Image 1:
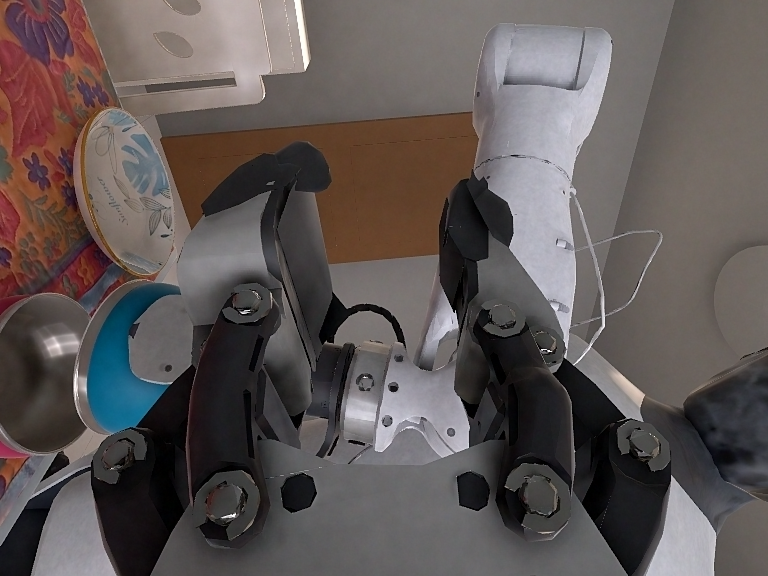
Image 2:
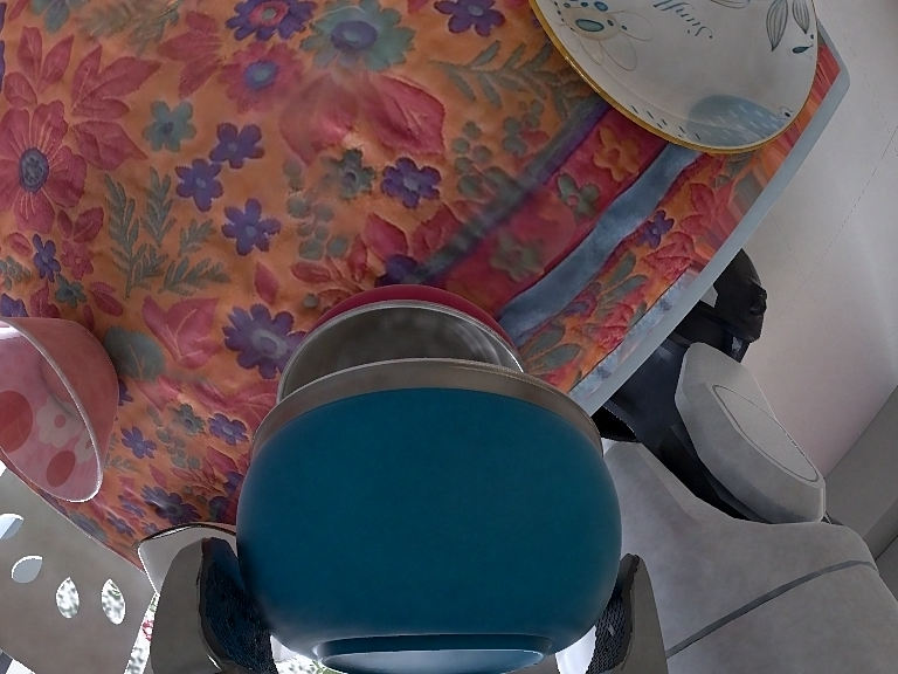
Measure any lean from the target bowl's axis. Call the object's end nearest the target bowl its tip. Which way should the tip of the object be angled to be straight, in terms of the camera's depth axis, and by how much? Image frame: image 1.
Toward the camera, 3°
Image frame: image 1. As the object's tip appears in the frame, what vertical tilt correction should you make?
Tip tilted down
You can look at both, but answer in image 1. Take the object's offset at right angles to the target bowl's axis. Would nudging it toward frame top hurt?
Yes
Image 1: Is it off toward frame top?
Yes
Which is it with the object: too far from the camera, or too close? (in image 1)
Too far from the camera, 10.6 mm.
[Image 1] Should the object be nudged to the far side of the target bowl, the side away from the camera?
No
